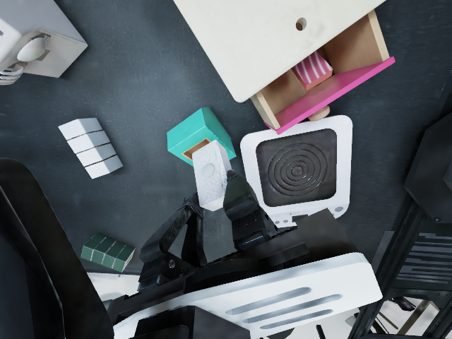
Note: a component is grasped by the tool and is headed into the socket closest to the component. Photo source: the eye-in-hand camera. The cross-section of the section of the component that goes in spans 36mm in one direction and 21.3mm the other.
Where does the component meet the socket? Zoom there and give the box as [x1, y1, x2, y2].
[130, 50, 280, 200]
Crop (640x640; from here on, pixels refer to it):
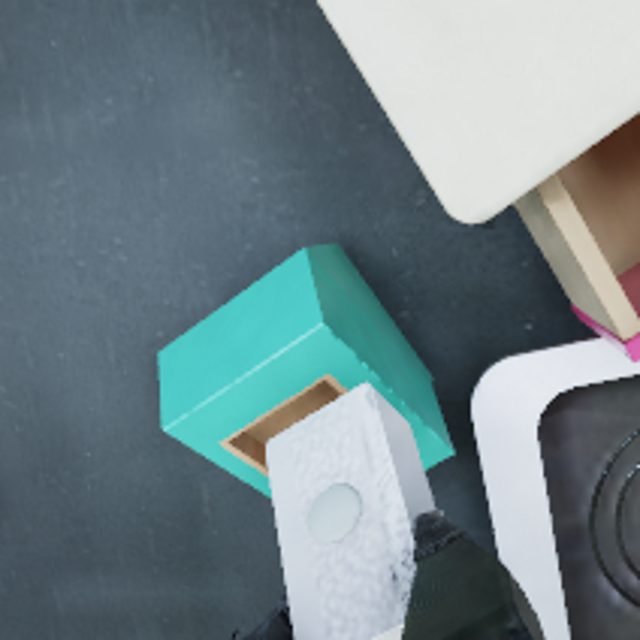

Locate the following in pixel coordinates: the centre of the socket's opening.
(298, 430)

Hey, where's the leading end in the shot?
(337, 430)

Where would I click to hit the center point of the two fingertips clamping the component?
(363, 564)

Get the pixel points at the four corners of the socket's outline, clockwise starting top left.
(226, 442), (325, 379), (367, 417), (274, 474)

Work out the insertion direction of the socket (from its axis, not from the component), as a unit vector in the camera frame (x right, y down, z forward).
[-0.23, -0.80, 0.56]

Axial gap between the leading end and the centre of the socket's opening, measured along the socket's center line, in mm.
10.6 mm

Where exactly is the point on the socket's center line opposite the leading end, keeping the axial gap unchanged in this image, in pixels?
(303, 456)

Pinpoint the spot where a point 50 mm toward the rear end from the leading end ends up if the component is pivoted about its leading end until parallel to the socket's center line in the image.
(371, 579)

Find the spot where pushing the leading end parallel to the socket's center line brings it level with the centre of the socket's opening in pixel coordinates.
(331, 403)

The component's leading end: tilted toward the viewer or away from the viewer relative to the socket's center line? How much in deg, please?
toward, 1 deg

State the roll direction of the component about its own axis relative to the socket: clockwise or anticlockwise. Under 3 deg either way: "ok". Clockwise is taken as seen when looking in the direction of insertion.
ok

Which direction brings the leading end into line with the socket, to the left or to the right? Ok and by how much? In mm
left, 11.2 mm

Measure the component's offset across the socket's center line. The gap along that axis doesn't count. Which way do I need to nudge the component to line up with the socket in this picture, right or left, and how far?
Left, 11.2 mm

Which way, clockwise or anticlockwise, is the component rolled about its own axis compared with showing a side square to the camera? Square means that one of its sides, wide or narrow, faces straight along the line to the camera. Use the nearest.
anticlockwise

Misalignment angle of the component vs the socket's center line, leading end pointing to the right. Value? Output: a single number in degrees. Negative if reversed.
0

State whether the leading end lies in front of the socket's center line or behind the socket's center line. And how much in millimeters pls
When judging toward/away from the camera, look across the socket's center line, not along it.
in front, 8.6 mm

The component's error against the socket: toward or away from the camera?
Toward
